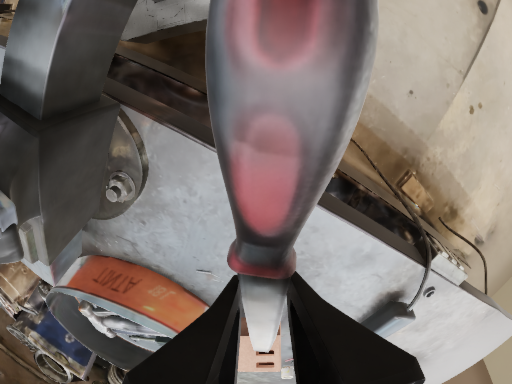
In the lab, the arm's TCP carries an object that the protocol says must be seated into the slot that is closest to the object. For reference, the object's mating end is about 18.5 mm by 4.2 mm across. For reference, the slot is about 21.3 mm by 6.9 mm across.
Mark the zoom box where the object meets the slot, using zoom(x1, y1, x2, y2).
zoom(220, 284, 320, 384)
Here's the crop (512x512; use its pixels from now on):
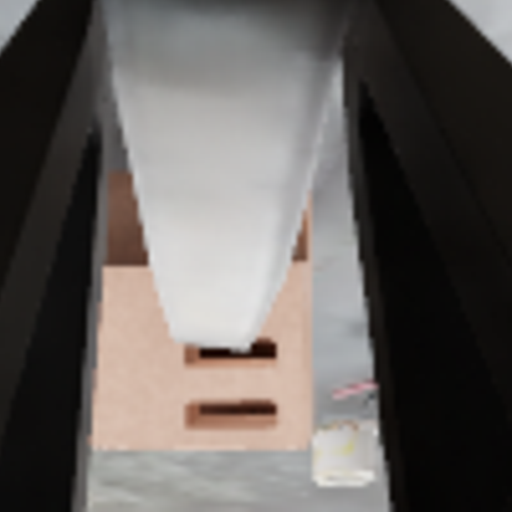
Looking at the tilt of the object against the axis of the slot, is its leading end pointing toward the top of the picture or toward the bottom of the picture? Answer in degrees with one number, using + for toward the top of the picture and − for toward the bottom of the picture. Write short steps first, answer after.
Leading end at (212,339)
50 mm back along its center line: (215,294)
If it were straight, that would be at (180,353)
The difference has a component of 58.6 px toward the top of the picture
At about 5.1 px/mm, that's 58.6 / 5.1 = 11.5 mm
Its rear end leans asin(11.5 / 50) = 13° that way, so its leading end points toward the bottom of the picture
Final answer: -13
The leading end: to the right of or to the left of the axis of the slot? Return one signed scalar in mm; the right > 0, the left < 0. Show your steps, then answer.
Leading end at (212,339), slot at (230,353)
Gap along the axis ≈ 15.2 mm
Pushed straight in, it lands at (219,335)
Its miss has a component of 11.2 px to the left
Scale that way ≈ 4.31 px/mm
Offset = 11.2 / 4.31 = 2.6 mm
Final answer: -2.6
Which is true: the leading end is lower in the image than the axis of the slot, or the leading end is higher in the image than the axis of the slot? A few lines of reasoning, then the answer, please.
Leading end at (212,339), slot at (230,353)
Gap along the axis ≈ 15.2 mm
Pushed straight in, it lands at (219,335)
Its miss has a component of 18.2 px toward the top of the picture
Scale that way ≈ 4.0 px/mm
Offset = 18.2 / 4.0 = 4.6 mm
Final answer: higher
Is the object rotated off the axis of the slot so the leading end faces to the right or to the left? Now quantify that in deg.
7° left
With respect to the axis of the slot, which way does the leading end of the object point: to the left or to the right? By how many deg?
7° left
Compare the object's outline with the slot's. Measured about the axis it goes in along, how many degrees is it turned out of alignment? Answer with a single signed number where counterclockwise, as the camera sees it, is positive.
-7 degrees
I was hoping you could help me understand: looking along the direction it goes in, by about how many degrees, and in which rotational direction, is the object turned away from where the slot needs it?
7° clockwise
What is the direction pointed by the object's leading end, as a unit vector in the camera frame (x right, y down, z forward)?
[0.01, 0.75, 0.66]
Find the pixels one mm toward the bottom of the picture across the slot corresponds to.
4.0
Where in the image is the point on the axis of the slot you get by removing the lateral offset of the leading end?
(223,358)
